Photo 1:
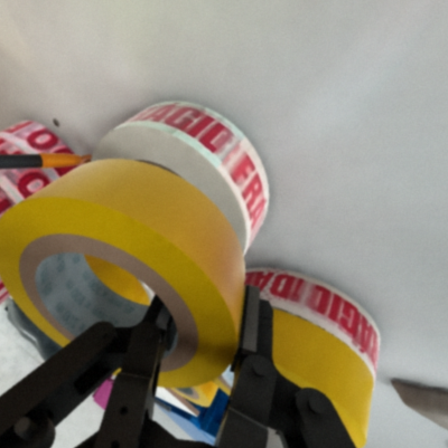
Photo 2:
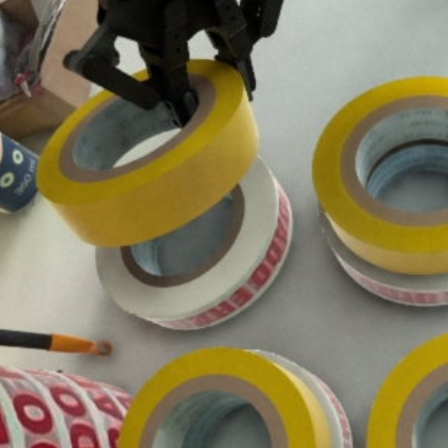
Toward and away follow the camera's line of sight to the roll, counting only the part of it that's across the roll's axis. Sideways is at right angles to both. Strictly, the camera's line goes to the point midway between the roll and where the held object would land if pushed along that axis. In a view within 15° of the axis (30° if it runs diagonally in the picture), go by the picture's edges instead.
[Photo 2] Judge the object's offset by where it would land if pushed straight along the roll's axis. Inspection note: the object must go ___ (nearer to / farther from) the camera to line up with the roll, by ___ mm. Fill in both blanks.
Nearer to, 10.3 mm
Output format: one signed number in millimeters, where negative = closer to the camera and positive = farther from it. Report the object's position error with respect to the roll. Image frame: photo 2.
10.3
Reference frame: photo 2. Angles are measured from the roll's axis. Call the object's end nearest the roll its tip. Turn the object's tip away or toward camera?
away
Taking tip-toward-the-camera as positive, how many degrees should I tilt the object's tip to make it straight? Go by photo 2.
-11 degrees
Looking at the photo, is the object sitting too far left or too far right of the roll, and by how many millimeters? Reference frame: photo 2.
Too far right, 17.9 mm
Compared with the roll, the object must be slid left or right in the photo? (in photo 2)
Left
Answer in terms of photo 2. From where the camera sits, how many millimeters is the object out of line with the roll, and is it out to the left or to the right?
17.9 mm, to the right
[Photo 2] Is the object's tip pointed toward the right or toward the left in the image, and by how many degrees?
Toward the left, 14°
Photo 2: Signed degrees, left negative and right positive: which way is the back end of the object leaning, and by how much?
+14°
